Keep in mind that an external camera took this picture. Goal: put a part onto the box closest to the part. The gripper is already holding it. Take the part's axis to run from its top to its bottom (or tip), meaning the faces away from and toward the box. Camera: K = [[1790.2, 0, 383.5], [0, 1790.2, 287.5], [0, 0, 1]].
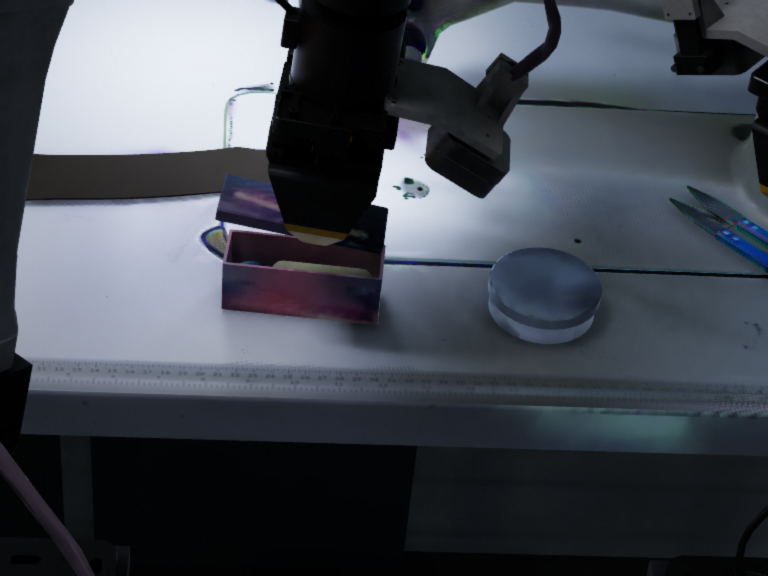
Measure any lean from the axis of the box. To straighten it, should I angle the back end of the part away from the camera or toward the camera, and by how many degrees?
Toward the camera, 2 degrees
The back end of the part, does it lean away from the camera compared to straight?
Yes
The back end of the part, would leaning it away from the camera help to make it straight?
No
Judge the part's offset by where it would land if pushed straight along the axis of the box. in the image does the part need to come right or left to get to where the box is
right
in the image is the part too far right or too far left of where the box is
too far left
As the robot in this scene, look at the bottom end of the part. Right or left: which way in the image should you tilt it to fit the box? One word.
right
